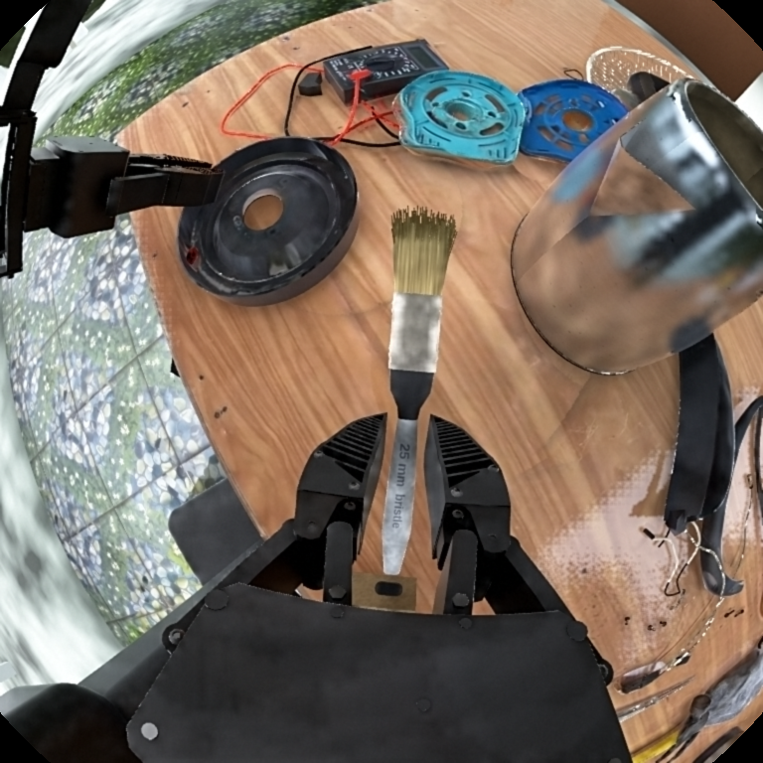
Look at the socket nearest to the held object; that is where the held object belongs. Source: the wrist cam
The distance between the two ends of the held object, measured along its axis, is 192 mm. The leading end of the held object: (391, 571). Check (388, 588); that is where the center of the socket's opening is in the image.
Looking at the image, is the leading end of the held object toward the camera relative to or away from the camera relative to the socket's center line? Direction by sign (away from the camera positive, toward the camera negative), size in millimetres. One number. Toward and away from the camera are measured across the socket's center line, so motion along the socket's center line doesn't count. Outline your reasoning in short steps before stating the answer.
Leading end at (391, 571), socket at (388, 588)
Gap along the axis ≈ 20.3 mm
Pushed straight in, it lands at (389, 588)
Its miss has a component of 0.6 px away from the camera
Scale that way ≈ 1.32 px/mm
Offset = 0.6 / 1.32 = 0.5 mm
Answer: 0.5
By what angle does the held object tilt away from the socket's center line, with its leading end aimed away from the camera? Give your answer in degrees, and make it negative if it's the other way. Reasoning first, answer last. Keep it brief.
Leading end at (391, 571)
50 mm back along its center line: (399, 499)
If it were straight, that would be at (398, 515)
The difference has a component of 18.0 px away from the camera
At about 1.43 px/mm, that's 18.0 / 1.43 = 12.6 mm
Its tail end leans asin(12.6 / 50) = 15° that way, so its leading end points toward the camera
Answer: -15
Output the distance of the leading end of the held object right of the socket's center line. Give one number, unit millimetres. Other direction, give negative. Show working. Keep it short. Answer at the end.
Leading end at (391, 571), socket at (388, 588)
Gap along the axis ≈ 20.3 mm
Pushed straight in, it lands at (389, 588)
Its miss has a component of 0.6 px right
Scale that way ≈ 1.62 px/mm
Offset = 0.6 / 1.62 = 0.4 mm
Answer: 0.4
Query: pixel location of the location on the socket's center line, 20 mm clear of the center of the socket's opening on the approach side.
(390, 572)
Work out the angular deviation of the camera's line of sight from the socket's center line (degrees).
30 deg
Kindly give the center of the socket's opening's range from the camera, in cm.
22.7 cm
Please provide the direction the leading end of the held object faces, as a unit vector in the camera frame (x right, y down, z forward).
[-0.07, 0.98, 0.19]
